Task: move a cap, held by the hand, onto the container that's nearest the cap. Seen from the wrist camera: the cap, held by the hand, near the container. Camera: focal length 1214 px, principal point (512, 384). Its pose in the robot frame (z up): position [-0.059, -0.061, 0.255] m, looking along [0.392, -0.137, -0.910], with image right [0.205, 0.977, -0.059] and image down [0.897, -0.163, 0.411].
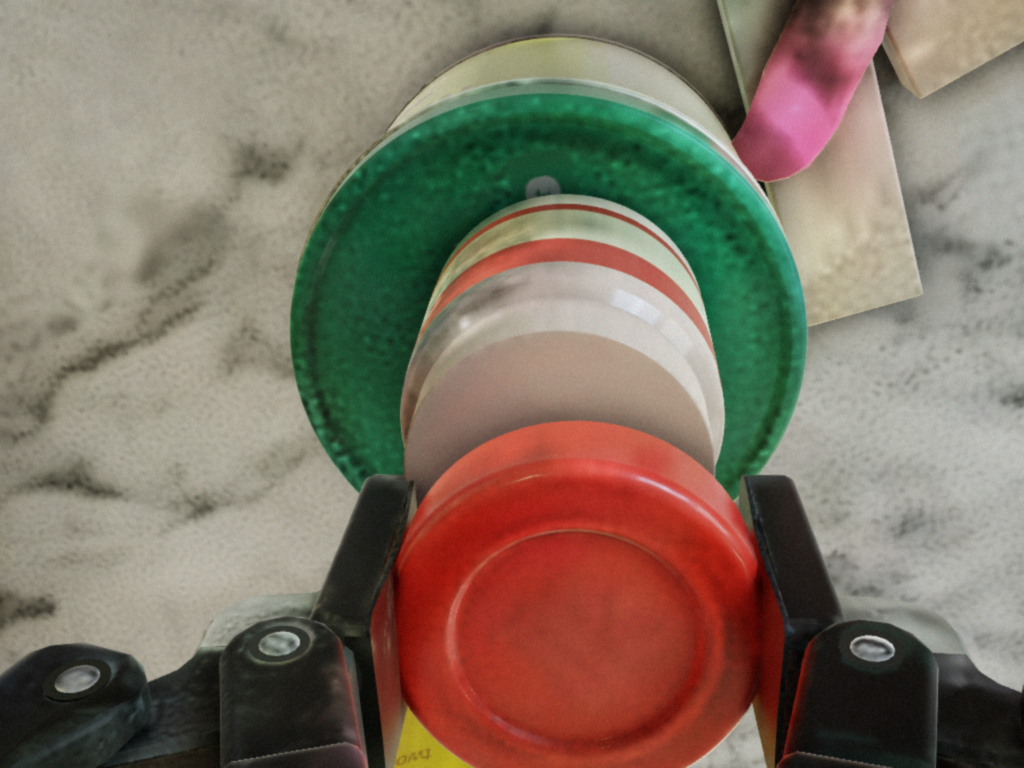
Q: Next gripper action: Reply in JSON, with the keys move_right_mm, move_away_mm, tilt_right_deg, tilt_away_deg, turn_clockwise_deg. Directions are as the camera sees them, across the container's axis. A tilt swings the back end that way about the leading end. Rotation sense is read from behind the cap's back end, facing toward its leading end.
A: {"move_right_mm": -2.8, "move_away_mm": -10.2, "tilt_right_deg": 1, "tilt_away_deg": 4, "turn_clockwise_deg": 0}
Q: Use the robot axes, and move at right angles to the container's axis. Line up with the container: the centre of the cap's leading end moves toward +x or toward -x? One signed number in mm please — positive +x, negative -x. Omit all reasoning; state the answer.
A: -11
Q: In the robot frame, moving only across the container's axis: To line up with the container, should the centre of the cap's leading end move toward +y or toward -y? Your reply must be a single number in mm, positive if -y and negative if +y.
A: 1
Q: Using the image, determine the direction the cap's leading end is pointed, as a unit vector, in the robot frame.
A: [0.06, 0.00, -1.00]
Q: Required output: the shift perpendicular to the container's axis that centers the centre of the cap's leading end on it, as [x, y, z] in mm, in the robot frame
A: [-10.5, -0.5, 0.0]
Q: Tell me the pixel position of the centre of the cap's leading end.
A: (577, 583)
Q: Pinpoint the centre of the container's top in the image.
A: (558, 475)
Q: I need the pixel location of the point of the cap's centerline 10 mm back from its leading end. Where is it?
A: (575, 627)
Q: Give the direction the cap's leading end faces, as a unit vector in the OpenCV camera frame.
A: [0.07, -0.35, 0.93]
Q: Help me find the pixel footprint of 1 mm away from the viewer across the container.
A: 6.9
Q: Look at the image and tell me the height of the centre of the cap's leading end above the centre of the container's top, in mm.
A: 9
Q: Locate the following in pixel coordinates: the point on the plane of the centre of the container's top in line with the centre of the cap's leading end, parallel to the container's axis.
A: (578, 544)
